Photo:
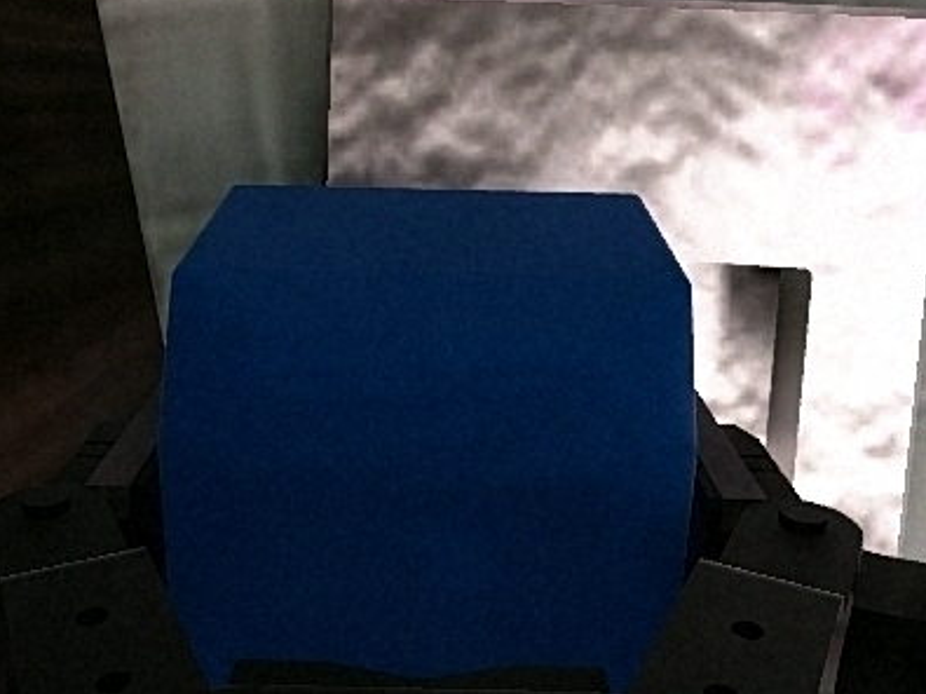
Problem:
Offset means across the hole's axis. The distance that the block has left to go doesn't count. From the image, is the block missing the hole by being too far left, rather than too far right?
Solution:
Yes
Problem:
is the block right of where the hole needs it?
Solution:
no
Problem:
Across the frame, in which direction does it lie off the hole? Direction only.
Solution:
left
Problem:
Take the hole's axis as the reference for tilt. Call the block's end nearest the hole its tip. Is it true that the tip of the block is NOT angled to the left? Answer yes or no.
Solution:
no
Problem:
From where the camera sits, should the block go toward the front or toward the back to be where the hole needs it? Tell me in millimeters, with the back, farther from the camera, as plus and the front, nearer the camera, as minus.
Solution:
+15 mm
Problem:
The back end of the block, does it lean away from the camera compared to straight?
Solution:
Yes
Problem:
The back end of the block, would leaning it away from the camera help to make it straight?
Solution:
No
